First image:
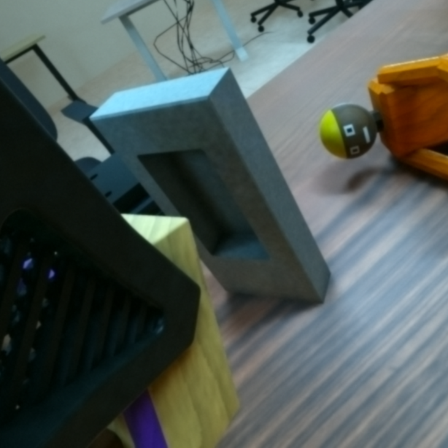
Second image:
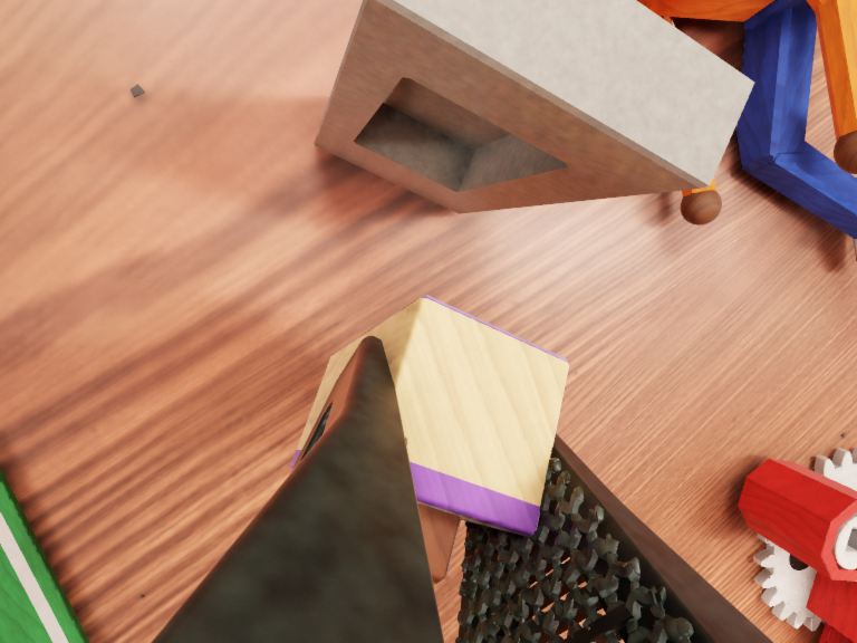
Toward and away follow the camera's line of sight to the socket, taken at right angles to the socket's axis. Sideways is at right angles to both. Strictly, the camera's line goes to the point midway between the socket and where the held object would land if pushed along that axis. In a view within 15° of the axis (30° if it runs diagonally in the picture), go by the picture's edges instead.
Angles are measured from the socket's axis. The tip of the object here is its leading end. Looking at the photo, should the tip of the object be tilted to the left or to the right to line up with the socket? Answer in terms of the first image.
To the left.
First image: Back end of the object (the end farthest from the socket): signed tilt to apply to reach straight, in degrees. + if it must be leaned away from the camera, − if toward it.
16°
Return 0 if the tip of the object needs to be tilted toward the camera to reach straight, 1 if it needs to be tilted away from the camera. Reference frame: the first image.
0
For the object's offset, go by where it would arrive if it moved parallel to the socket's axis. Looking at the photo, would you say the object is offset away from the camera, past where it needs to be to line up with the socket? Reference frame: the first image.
No
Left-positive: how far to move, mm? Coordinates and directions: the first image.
6.6 mm
